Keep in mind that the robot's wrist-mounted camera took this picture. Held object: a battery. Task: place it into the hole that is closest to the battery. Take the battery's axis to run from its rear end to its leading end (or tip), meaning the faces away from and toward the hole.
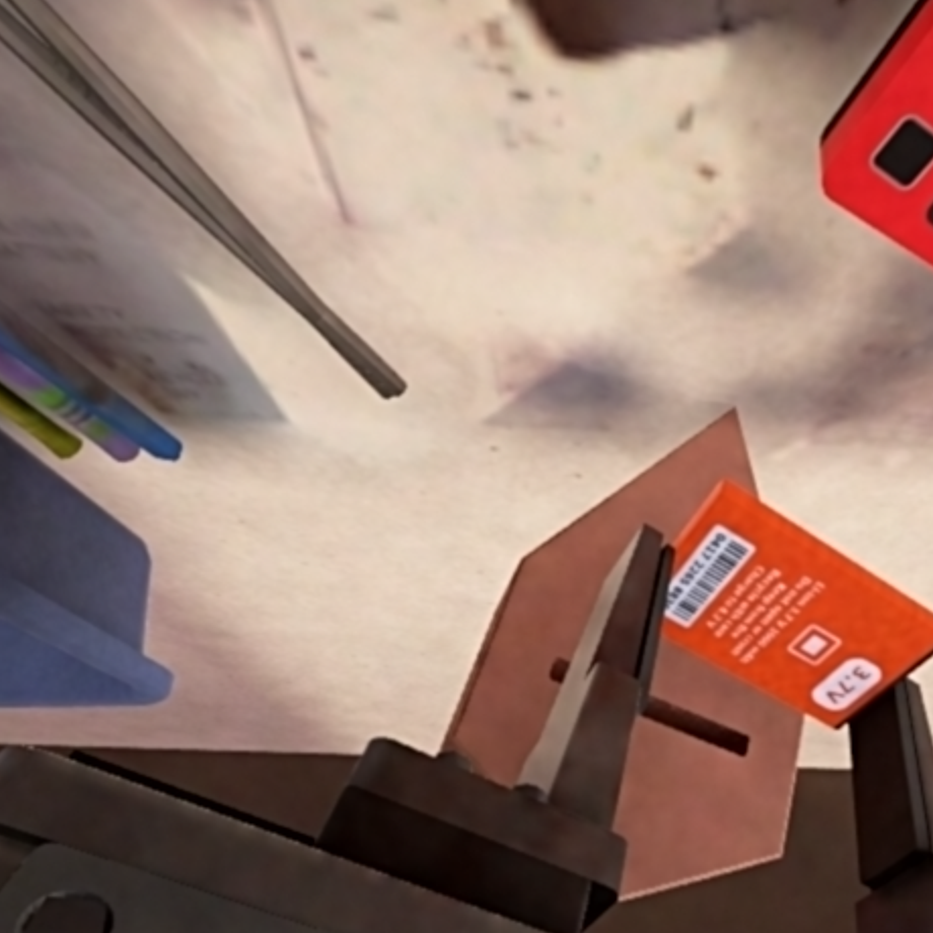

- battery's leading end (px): (738, 669)
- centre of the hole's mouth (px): (654, 709)
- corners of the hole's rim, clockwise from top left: (555, 655), (750, 736), (746, 758), (547, 678)
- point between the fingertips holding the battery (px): (768, 637)
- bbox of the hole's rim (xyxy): [547, 655, 750, 758]
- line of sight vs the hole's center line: 29 degrees
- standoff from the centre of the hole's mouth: 33.6 mm
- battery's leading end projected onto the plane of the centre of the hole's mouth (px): (672, 718)
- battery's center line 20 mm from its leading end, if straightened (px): (790, 631)
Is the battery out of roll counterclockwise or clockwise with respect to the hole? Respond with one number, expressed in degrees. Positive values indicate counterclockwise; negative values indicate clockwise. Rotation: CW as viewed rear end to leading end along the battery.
-4
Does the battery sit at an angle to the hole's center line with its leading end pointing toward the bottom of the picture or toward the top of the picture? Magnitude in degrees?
15 degrees down
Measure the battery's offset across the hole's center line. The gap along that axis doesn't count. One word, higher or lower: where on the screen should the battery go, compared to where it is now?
higher
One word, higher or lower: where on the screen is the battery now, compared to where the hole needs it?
lower
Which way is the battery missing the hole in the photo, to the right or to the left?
It's missing it to the right.
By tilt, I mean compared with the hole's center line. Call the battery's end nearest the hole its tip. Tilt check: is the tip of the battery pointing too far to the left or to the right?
left
